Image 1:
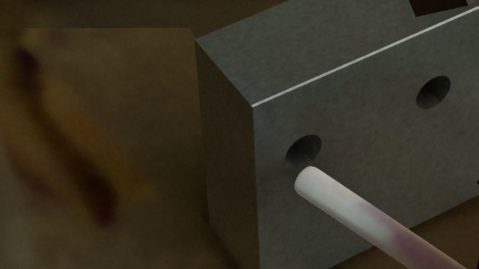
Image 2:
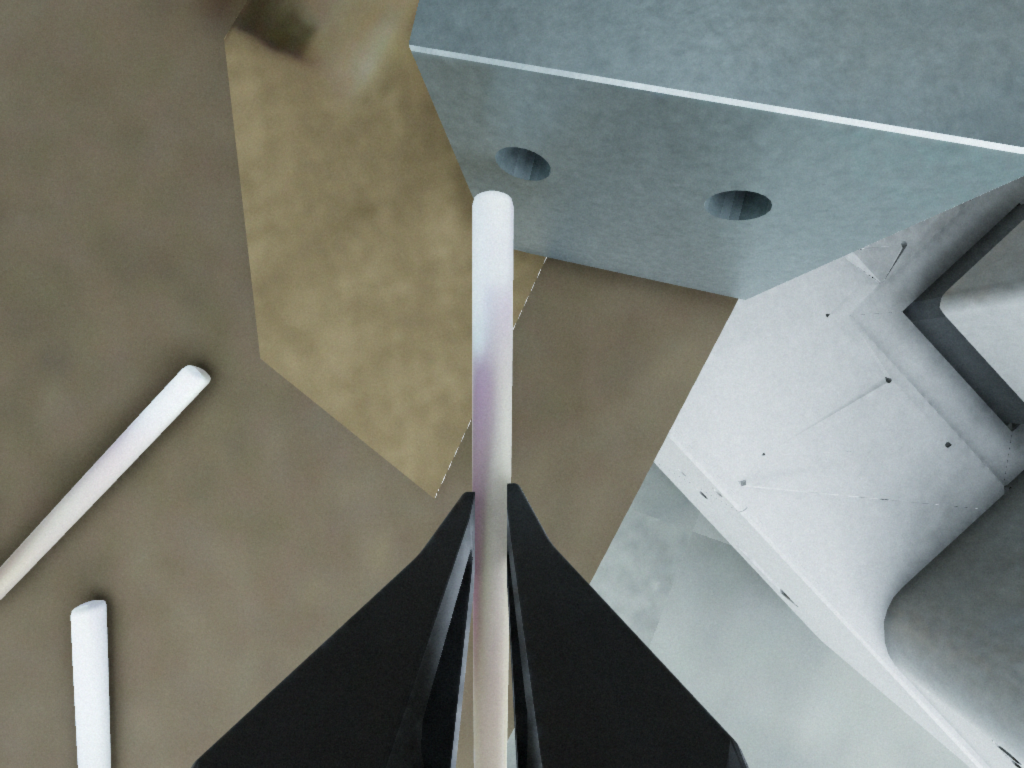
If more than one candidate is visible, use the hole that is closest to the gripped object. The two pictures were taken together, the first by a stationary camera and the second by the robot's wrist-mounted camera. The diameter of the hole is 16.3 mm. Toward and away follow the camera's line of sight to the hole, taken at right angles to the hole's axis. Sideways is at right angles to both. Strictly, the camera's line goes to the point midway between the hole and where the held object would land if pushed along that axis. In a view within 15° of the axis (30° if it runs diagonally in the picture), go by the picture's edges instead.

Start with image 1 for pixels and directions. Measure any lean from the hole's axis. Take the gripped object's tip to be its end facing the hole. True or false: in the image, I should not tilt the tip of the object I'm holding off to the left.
True
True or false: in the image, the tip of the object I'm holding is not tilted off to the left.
False
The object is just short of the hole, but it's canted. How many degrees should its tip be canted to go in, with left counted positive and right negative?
-14°
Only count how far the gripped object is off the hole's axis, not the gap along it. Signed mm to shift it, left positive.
-6 mm
